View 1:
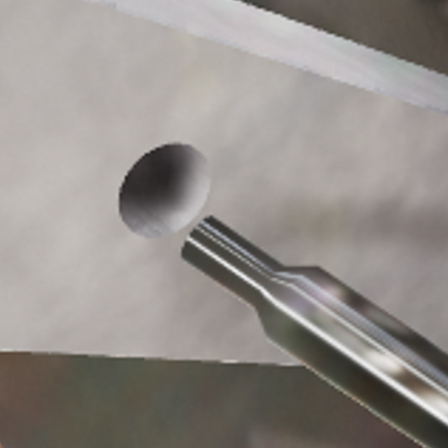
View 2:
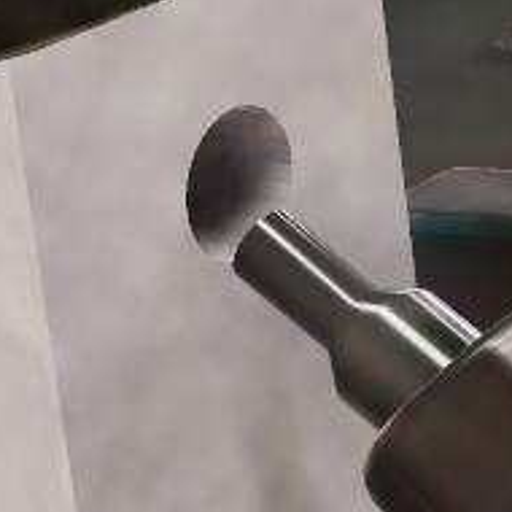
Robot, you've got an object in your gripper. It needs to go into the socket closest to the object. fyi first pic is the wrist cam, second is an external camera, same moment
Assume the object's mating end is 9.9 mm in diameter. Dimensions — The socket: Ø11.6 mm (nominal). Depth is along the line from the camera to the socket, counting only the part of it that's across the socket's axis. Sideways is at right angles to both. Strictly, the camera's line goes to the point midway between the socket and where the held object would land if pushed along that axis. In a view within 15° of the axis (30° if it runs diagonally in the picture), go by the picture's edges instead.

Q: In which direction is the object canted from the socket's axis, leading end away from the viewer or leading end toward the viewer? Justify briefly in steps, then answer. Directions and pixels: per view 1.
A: If it were straight, the object would be seen about 46° from end-on
It's seen about 70° from end-on
Its tail end leans 70 - 46 = 24° away from the viewer, so its leading end points toward the viewer
Answer: Toward

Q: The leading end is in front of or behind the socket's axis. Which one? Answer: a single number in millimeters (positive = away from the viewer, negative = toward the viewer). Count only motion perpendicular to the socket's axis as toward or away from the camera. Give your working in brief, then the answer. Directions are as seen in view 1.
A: View 1: leading end at (198, 238), socket at (165, 191)
View 2: leading end at (263, 244), socket at (239, 183)
Let g be the gap along the axis, d the offset away from view 1's camera, and s the offset downward in view 1
s ≈ 1.7 mm
In view 1 it looks 5.9 mm out along the axis: 0.69 g + 0.73 d - 0.01 s = 5.9
In view 2 it looks 3.9 mm across the axis (down is positive): 1.0 d + 0.09 s = 3.9
Solving: g = 4.6 mm, d = 3.7 mm
Answer: +3.7
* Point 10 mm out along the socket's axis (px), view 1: (218, 234)
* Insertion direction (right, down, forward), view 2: [-0.69, -0.19, 0.70]
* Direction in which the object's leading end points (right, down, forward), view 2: [-0.63, -0.58, 0.52]
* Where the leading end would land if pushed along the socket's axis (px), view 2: (216, 234)
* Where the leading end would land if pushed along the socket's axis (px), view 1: (175, 219)

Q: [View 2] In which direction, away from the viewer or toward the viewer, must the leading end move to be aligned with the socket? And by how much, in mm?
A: Away, 1.4 mm

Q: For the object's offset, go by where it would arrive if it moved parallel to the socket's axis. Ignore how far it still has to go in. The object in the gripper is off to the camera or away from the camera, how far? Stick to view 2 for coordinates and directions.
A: To the camera, 1.4 mm.
